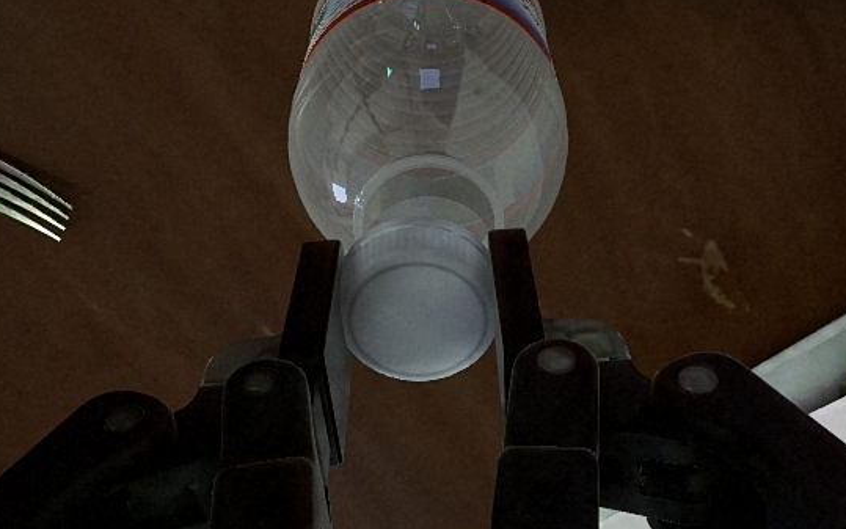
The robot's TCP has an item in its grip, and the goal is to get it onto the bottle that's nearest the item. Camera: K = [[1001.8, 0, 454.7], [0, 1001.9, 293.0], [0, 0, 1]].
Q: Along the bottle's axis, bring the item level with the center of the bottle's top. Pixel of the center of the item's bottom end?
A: x=419, y=263
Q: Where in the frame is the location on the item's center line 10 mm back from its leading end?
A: x=418, y=315
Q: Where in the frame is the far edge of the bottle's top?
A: x=428, y=309
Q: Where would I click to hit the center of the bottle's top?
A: x=428, y=254
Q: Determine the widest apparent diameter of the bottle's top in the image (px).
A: 133 px
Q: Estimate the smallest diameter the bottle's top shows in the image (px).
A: 112 px
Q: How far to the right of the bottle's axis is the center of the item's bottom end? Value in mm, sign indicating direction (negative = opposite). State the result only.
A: -1.8
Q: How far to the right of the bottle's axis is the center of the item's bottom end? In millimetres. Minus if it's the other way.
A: -1.8
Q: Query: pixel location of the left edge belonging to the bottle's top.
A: x=361, y=253
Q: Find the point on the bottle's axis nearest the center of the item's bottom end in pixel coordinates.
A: x=428, y=275
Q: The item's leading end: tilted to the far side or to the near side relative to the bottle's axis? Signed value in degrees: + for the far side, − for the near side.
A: 0
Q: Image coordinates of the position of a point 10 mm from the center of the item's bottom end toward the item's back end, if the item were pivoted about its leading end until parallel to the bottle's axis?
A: x=418, y=316
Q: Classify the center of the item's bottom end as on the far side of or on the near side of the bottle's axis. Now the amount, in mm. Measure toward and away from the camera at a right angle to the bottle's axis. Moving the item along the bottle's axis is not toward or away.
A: far side, 2.0 mm
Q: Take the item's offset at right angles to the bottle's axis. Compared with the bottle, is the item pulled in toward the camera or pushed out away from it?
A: Pushed out
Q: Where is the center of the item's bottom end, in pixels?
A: x=418, y=284
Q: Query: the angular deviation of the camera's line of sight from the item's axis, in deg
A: 33°
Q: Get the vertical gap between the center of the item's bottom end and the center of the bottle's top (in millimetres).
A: 7.1 mm
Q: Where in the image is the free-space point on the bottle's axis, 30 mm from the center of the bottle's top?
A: x=428, y=352
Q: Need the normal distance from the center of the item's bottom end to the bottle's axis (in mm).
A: 2.7 mm
